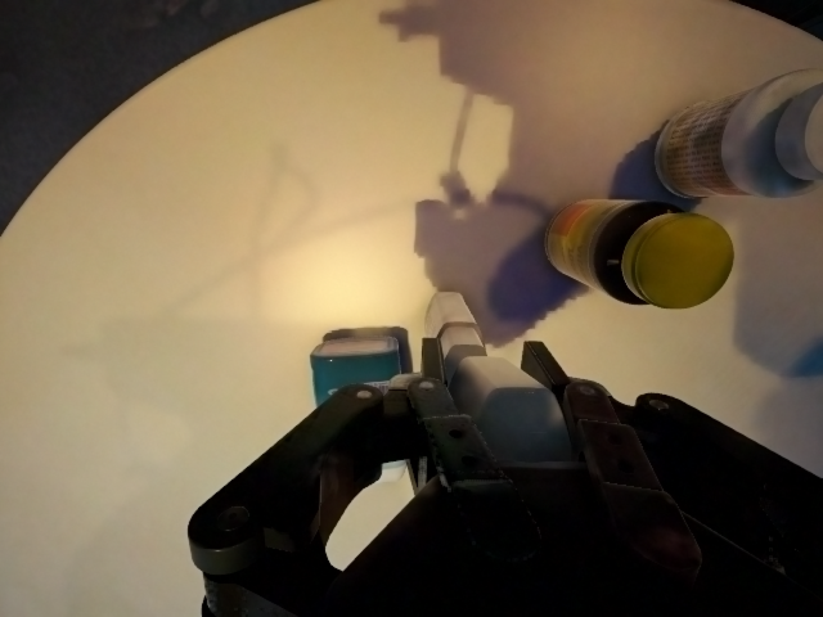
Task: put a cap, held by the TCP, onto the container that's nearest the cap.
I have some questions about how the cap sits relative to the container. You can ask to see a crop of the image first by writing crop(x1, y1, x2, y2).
crop(360, 240, 650, 530)
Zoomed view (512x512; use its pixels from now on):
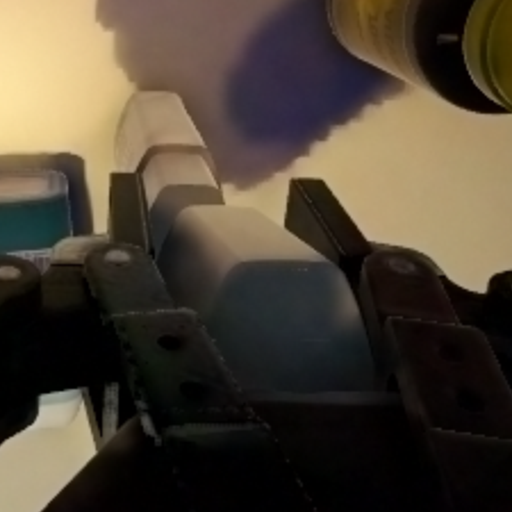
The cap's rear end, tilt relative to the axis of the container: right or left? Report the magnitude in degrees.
6° right
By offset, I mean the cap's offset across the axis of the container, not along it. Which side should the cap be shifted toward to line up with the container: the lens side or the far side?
the far side
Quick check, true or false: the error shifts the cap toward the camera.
True
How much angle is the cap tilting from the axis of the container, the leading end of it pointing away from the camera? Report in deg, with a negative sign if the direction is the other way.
+10
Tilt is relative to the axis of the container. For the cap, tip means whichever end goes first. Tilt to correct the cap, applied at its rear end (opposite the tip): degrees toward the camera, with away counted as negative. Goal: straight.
-10°
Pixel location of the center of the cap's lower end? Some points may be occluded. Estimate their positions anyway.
(216, 314)
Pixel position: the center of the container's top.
(186, 257)
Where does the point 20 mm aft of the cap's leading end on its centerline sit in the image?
(241, 352)
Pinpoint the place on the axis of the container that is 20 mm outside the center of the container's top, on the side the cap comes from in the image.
(197, 295)
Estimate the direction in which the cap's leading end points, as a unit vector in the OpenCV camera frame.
[-0.05, -0.07, 1.00]
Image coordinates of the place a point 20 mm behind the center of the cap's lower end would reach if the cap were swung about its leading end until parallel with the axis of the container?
(235, 372)
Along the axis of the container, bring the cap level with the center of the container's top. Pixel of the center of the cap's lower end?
(191, 238)
